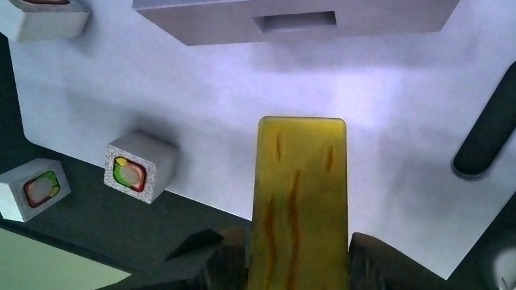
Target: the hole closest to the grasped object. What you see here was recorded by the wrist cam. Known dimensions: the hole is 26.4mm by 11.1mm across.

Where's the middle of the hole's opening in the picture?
(295, 23)

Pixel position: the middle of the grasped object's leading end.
(302, 119)

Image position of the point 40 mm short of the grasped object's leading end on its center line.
(298, 264)

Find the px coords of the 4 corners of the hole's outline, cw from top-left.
(251, 17), (334, 10), (337, 28), (263, 33)

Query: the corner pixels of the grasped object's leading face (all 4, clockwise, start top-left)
(259, 114), (345, 117), (339, 123), (263, 121)

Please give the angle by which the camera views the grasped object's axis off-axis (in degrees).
79°

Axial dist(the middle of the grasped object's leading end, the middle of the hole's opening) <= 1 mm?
no

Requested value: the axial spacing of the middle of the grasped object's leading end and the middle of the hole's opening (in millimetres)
31.6 mm

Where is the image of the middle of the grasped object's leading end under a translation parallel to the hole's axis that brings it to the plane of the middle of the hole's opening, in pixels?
(305, 26)

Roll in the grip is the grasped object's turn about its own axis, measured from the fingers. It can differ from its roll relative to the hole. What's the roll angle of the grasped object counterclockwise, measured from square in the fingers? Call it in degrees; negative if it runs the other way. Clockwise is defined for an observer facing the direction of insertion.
-5

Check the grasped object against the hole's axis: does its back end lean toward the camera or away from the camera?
toward

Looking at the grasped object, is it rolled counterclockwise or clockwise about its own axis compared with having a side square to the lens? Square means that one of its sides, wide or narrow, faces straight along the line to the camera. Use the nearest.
clockwise

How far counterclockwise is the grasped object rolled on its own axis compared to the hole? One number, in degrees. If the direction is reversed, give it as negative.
-14

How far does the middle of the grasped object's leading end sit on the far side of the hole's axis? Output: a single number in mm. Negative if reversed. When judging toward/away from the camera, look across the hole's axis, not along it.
1.8

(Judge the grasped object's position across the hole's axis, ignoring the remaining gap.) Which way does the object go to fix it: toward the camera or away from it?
Toward the camera, 1.8 mm.
